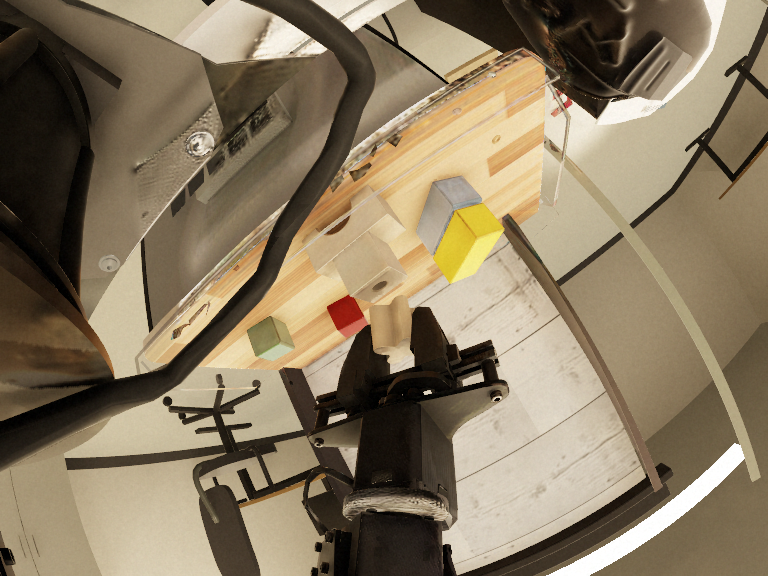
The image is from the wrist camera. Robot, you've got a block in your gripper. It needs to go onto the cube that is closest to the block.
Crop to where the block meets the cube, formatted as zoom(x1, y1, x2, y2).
zoom(300, 240, 450, 390)
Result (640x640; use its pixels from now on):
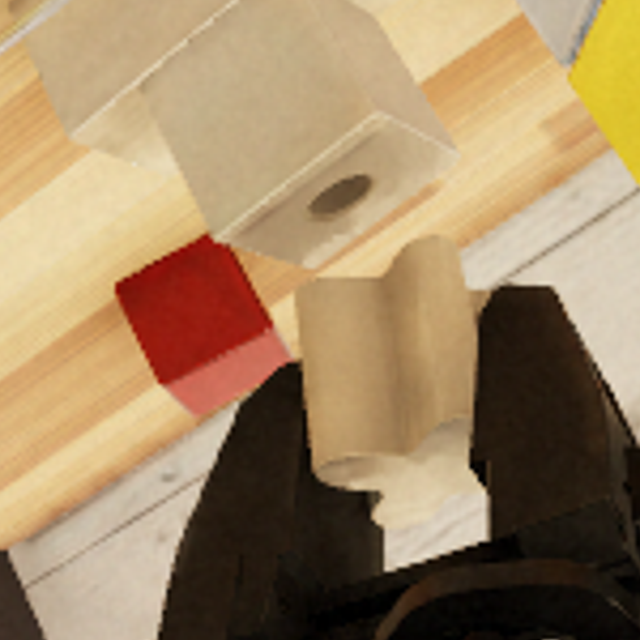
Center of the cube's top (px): (344, 199)
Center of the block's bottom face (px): (401, 300)
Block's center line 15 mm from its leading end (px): (417, 391)
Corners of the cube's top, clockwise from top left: (211, 243), (382, 112), (466, 158), (312, 272)
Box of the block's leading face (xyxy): [284, 224, 512, 366]
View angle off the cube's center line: 66°
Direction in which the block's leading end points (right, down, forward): [-0.12, -0.78, 0.62]
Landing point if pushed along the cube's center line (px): (344, 199)
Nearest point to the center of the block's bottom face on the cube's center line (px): (402, 300)
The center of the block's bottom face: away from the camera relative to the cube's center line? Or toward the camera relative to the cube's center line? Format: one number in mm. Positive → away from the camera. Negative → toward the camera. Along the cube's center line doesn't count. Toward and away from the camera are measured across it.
0.0
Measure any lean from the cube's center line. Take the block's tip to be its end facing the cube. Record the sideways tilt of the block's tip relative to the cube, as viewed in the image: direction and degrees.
Right, 17°
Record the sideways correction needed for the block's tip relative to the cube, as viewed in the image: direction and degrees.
Left, 17°
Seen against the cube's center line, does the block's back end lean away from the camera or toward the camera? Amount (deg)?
17° toward
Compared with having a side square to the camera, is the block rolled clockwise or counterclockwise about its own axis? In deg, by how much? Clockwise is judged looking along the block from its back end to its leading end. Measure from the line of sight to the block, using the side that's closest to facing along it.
21° counterclockwise
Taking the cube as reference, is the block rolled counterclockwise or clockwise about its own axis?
Clockwise
